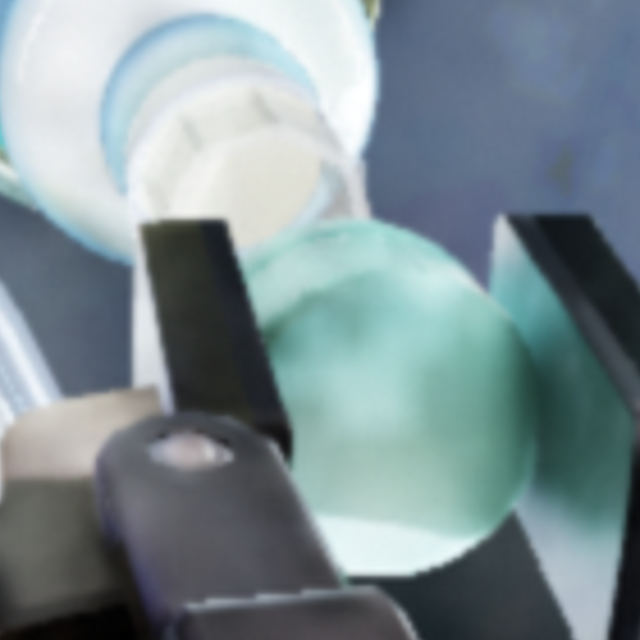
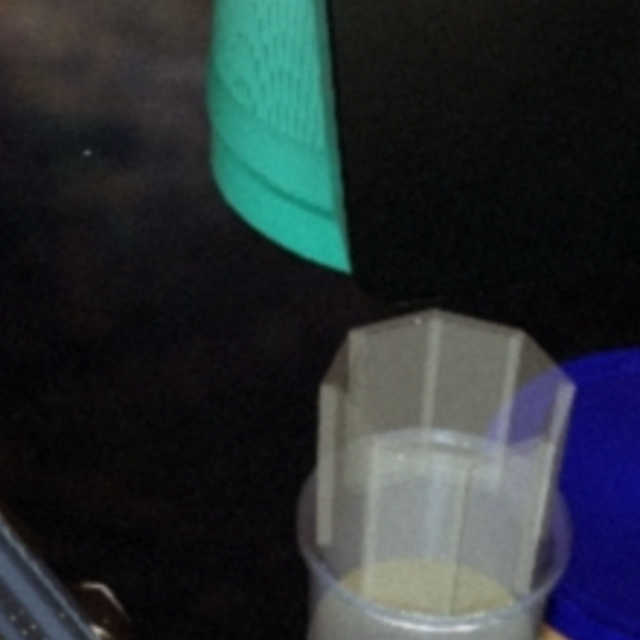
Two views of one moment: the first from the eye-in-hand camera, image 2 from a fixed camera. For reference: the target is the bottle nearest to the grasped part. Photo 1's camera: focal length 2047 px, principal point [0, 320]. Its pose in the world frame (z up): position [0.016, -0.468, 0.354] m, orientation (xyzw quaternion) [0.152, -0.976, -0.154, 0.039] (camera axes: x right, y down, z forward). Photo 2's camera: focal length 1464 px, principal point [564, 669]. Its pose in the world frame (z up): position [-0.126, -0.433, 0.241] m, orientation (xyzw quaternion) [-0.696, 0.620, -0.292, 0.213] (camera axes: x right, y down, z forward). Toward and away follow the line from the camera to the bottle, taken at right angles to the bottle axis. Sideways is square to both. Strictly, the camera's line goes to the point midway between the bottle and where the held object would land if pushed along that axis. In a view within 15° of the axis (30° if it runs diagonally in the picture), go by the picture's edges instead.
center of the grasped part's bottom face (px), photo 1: [338, 358]
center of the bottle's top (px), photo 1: [268, 230]
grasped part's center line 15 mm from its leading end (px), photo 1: [371, 407]
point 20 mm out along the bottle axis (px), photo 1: [303, 293]
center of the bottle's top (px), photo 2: [450, 385]
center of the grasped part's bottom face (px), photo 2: [398, 183]
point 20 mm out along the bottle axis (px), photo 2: [473, 158]
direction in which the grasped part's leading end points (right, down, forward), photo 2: [-0.21, 0.67, 0.71]
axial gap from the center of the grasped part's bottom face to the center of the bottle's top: 20.0 mm
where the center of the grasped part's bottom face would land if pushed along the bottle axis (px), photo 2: [383, 414]
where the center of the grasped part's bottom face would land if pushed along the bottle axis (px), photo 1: [299, 289]
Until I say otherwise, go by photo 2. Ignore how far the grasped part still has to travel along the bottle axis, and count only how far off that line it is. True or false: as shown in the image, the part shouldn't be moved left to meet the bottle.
True
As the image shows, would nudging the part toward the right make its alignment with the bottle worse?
No
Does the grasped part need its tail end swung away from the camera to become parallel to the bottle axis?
no
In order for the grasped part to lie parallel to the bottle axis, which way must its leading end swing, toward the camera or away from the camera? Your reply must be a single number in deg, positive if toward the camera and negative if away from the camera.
-2
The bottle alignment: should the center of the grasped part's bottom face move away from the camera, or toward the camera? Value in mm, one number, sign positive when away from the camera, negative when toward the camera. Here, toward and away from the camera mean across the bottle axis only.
4.6
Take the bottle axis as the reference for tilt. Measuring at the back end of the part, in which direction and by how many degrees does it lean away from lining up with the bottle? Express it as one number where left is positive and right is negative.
-4°
